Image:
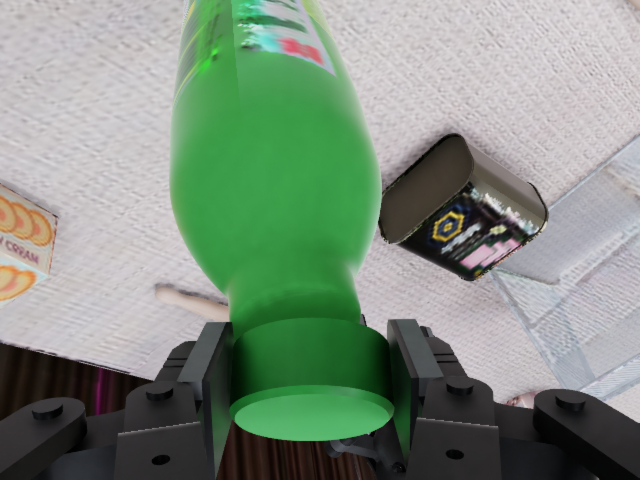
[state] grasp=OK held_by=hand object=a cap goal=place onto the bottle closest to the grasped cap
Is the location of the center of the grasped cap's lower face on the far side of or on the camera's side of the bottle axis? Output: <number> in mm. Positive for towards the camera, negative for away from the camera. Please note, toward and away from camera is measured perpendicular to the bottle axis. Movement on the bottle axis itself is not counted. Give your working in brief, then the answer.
Leading end at [311, 352], bottle at [297, 329]
Gap along the axis ≈ 4.5 mm
Pushed straight on, it lands at [309, 337]
Its miss has a component of 10.0 px away from the camera
Scale that way ≈ 2.14 px/mm
Offset = 10.0 / 2.14 = 4.7 mm
Final answer: -4.7

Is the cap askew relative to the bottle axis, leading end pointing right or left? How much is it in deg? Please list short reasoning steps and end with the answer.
Leading end at [311, 352]
10 mm back along its center line: [311, 389]
If it were straight, that would be at [316, 386]
The difference has a component of 5.5 px left
At about 4.06 px/mm, that's 5.5 / 4.06 = 1.4 mm
Its back end leans asin(1.4 / 10) = 8° that way, so its leading end points right
Final answer: 8° right

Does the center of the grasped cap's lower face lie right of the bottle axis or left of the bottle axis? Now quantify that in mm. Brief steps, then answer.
Leading end at [311, 352], bottle at [297, 329]
Gap along the axis ≈ 4.5 mm
Pushed straight on, it lands at [309, 337]
Its miss has a component of 10.6 px right
Scale that way ≈ 3.88 px/mm
Offset = 10.6 / 3.88 = 2.7 mm
Final answer: 2.7 mm right

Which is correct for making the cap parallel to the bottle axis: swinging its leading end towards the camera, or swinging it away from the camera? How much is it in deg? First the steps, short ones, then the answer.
If it were straight, the cap would be seen about 59° from end-on
It's seen about 67° from end-on
Its back end leans 67 - 59 = 8° away from the camera, so its leading end points towards the camera
Final answer: 8° away

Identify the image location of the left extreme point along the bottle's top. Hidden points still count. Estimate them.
[232, 339]

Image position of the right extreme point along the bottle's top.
[361, 319]

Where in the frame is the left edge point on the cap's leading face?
[233, 354]

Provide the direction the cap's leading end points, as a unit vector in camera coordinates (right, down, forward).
[-0.01, -0.84, 0.55]

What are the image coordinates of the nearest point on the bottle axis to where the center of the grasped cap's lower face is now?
[299, 343]
